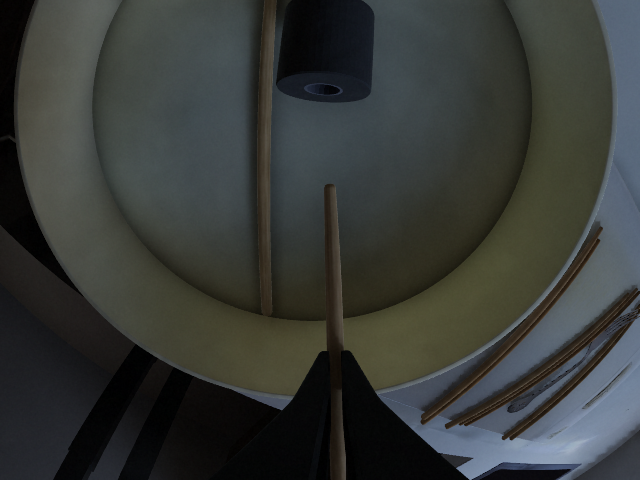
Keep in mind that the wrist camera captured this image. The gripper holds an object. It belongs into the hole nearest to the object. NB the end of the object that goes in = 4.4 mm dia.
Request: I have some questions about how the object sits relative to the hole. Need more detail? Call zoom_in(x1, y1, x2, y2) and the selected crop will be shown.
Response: zoom_in(180, 30, 430, 280)
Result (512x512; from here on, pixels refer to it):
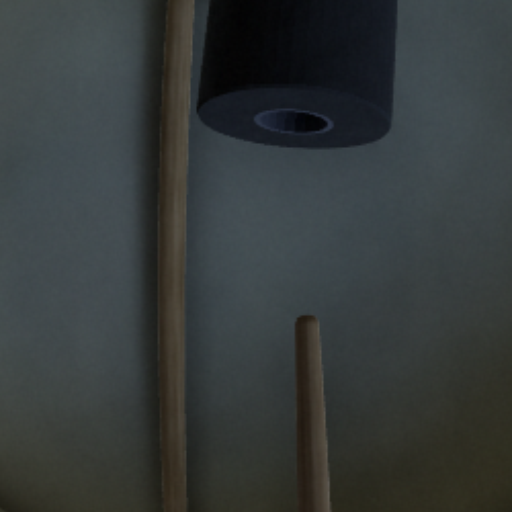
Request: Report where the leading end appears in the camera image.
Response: (306, 314)
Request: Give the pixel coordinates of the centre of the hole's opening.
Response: (293, 122)
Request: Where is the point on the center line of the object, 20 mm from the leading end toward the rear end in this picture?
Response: (311, 444)
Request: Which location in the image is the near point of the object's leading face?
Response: (306, 313)
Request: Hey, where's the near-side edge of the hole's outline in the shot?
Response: (293, 111)
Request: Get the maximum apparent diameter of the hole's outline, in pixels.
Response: 68
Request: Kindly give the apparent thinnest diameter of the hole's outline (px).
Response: 21
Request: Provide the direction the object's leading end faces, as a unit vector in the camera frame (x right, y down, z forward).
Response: [-0.04, -0.99, -0.12]
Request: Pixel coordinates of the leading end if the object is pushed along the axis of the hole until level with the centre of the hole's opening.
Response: (320, 128)
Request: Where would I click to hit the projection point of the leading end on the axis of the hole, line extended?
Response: (278, 312)
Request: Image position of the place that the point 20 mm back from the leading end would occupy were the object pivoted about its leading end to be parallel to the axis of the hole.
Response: (296, 442)
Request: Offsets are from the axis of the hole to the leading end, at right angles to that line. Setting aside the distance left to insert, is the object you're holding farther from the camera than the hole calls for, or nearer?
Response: Farther
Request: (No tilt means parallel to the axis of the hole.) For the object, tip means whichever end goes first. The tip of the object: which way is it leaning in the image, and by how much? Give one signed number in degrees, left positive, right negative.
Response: 7°
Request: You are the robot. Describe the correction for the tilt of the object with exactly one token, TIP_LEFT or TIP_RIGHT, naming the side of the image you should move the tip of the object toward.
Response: TIP_RIGHT
